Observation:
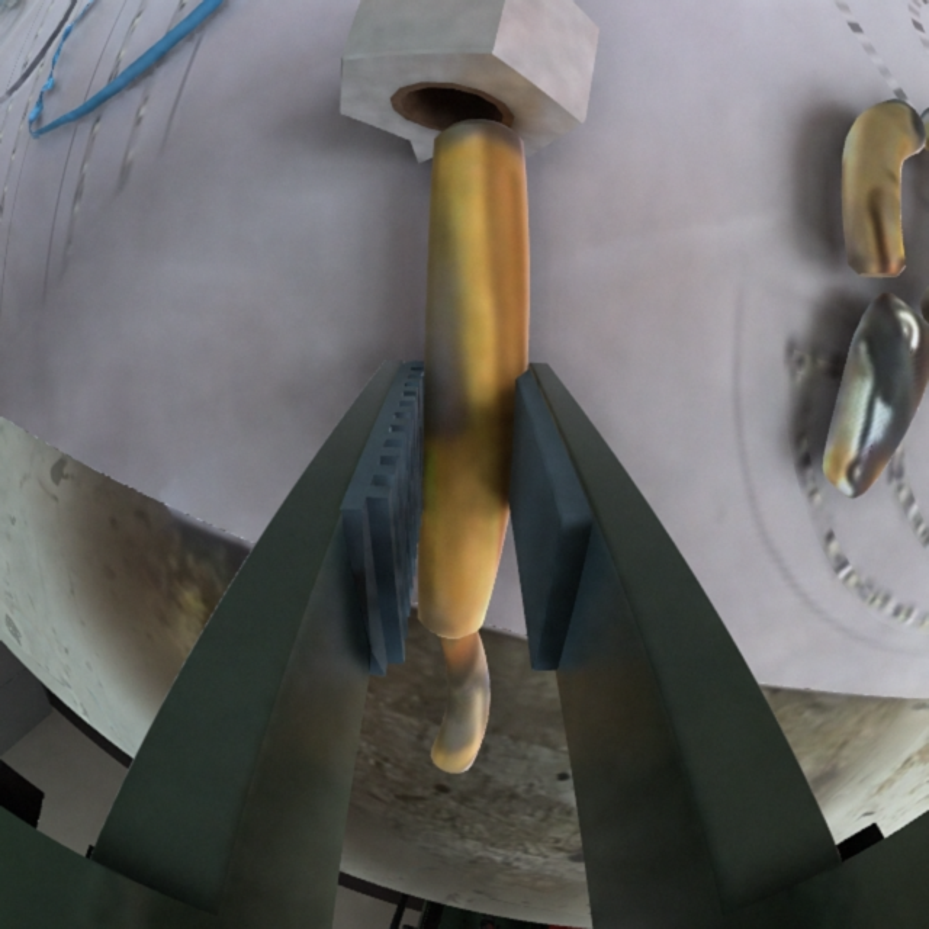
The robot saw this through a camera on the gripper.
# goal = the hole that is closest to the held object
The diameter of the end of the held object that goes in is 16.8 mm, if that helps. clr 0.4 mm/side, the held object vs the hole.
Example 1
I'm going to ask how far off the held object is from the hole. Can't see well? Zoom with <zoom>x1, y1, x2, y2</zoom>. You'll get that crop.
<zoom>150, 0, 670, 520</zoom>
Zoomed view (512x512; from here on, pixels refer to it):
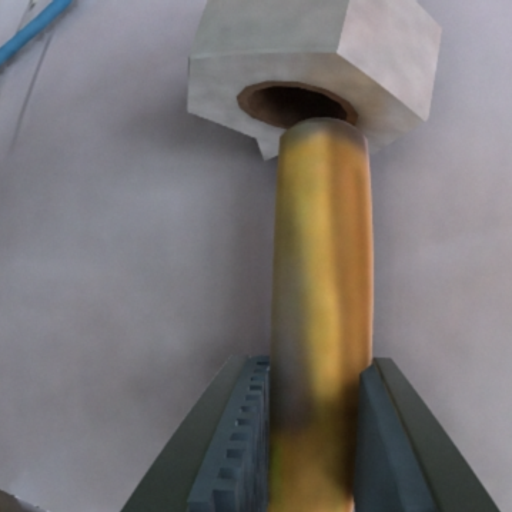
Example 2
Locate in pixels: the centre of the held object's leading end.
(325, 128)
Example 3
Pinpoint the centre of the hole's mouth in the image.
(297, 109)
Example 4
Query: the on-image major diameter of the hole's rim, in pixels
101 px
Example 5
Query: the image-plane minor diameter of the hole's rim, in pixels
40 px
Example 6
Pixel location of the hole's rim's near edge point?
(300, 87)
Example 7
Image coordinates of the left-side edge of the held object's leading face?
(287, 125)
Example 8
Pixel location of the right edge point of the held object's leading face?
(362, 132)
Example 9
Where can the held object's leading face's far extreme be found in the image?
(321, 142)
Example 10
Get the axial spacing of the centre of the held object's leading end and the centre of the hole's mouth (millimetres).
1.0 mm
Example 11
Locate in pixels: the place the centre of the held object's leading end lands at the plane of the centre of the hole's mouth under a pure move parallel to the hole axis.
(326, 124)
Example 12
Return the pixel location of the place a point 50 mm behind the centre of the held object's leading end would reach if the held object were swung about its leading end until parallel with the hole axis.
(275, 390)
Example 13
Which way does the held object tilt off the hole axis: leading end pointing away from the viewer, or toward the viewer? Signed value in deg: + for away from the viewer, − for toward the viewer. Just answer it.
2
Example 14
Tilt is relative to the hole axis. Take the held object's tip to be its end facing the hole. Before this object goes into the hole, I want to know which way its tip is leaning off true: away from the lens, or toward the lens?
Away from the lens
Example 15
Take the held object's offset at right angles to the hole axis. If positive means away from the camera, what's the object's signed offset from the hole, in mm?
+4.3 mm
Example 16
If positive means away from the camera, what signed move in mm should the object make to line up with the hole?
-4.3 mm
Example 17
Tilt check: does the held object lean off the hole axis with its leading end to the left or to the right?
left
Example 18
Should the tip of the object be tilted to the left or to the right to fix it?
The tip should be tilted to the right.
